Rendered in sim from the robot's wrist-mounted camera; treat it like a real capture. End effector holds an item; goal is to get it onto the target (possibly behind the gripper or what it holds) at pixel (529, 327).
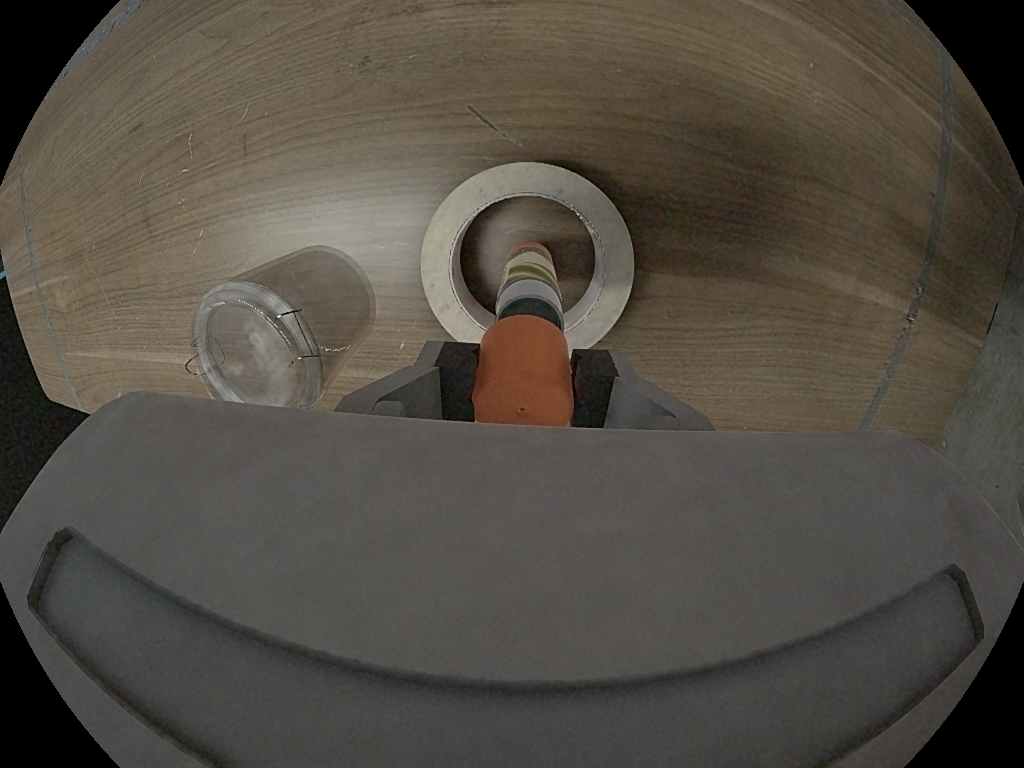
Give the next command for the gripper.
Swing the item's back end 12° nearer to the camera, pivoting on its leading end. Move the item 1.5 mm to the right. Then guide it straight on.
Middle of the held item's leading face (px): x=523, y=351
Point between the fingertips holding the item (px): x=525, y=365
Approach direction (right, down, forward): [0.04, -0.52, 0.85]
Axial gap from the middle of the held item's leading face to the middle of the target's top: 18.9 mm
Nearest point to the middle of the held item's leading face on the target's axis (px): x=528, y=352
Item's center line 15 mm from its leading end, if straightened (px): x=522, y=376
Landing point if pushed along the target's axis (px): x=524, y=327
